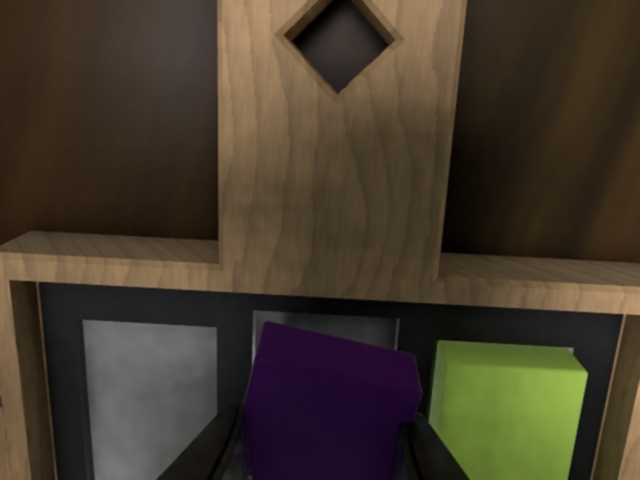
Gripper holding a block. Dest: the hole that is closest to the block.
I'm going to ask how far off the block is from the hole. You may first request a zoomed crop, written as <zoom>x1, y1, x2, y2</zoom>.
<zoom>140, 140, 480, 480</zoom>
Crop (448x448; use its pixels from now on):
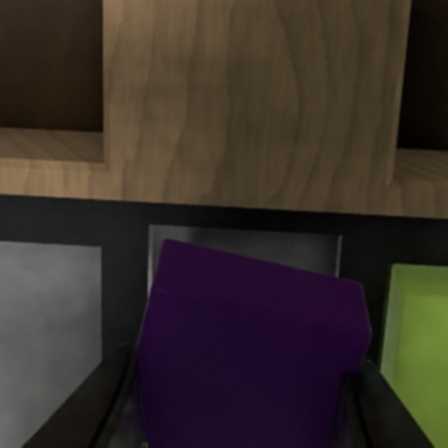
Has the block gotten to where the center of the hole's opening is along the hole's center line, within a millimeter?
No
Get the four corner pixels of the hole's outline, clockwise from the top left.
(147, 223), (342, 234), (328, 403), (145, 392)
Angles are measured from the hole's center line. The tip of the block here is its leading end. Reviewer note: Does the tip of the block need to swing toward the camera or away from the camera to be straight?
The tip needs to swing 8° away from the camera.
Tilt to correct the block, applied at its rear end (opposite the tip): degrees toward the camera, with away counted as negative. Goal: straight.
8°
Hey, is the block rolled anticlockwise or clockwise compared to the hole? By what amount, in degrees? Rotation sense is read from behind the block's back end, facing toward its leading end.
12 degrees clockwise
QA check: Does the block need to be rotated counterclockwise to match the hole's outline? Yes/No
Yes
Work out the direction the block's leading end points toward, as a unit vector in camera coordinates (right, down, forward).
[0.04, -0.41, 0.91]
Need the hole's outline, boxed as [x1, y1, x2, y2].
[145, 223, 342, 403]
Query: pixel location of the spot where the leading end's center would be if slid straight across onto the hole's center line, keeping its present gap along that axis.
(237, 366)
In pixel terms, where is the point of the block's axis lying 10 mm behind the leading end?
(236, 389)
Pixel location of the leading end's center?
(239, 337)
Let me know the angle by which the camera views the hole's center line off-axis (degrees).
30
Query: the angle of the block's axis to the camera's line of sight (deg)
39
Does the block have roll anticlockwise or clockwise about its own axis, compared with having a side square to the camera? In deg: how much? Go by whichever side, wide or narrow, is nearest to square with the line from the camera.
12 degrees clockwise
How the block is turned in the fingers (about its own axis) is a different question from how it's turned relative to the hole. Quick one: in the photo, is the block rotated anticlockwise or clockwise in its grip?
It's rotated clockwise in its grip.
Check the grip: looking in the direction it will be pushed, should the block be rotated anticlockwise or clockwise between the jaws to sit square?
It should be rotated anticlockwise between the jaws.
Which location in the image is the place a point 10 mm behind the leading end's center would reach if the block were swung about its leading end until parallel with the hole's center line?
(236, 379)
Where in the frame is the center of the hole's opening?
(240, 316)
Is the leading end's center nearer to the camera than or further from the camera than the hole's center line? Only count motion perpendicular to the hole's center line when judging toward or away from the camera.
Nearer
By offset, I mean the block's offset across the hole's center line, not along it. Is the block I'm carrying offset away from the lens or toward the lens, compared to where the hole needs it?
It's offset toward the lens.
